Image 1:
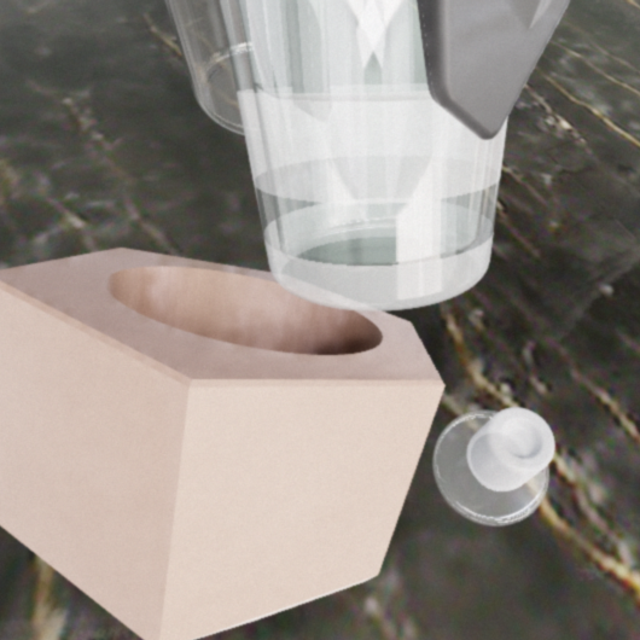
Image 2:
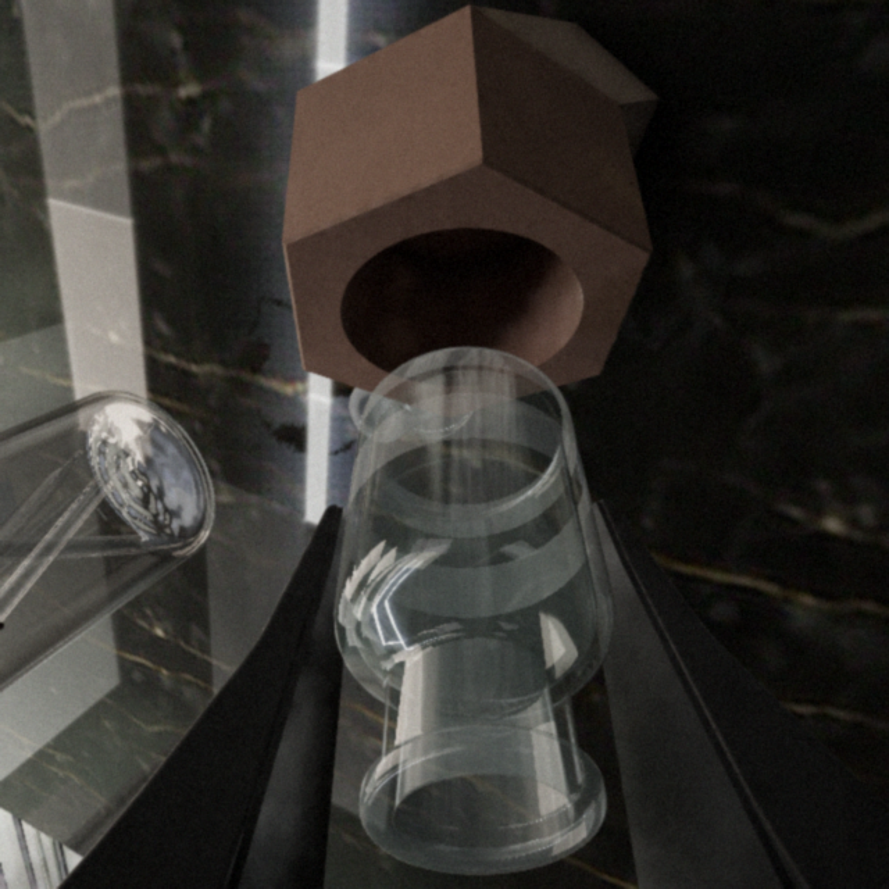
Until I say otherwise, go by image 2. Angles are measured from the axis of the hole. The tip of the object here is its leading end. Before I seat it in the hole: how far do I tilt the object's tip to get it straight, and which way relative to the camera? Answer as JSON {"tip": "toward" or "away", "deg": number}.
{"tip": "toward", "deg": 22}

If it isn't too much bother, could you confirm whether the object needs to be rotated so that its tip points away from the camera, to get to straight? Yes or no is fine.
No

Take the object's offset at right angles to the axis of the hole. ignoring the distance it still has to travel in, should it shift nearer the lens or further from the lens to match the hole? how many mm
nearer the lens, 25.2 mm

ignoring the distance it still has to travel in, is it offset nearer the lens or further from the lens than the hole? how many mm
further from the lens, 25.2 mm

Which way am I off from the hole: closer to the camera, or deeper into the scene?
Deeper into the scene.
